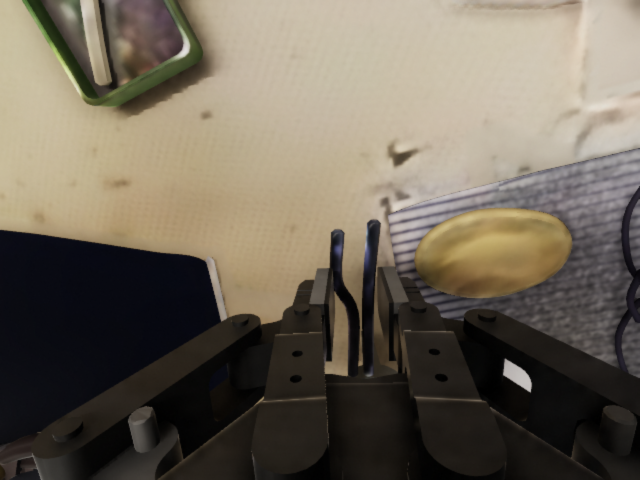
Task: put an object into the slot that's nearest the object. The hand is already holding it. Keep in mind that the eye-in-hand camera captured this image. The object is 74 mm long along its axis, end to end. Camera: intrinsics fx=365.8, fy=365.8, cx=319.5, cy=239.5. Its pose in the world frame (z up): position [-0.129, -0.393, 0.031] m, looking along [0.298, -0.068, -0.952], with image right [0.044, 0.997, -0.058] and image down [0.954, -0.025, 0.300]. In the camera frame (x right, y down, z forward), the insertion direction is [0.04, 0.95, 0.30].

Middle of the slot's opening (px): [374, 381]
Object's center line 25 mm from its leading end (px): [361, 327]
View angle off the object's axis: 53.1°
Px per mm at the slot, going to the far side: 1.5
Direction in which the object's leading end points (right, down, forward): [0.01, 0.96, 0.29]
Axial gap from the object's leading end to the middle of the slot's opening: 2 mm
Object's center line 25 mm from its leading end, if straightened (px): [360, 328]
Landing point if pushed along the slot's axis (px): [360, 379]
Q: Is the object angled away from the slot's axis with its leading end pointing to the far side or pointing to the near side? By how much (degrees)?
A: 0.9° to the near side
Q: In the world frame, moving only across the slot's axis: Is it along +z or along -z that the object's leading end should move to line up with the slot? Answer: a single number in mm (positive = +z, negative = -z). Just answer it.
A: 2
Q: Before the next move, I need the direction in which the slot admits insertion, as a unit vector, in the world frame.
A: [1.00, 0.00, 0.00]
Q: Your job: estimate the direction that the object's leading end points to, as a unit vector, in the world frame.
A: [1.00, -0.03, 0.01]
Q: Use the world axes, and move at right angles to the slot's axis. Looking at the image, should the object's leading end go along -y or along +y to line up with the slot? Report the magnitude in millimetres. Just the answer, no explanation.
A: 6 mm +y
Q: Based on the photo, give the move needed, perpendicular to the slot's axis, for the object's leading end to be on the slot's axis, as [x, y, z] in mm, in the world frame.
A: [0.0, 6.4, 1.9]
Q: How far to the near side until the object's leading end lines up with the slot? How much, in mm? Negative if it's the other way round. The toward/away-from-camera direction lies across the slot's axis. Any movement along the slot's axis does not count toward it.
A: 2
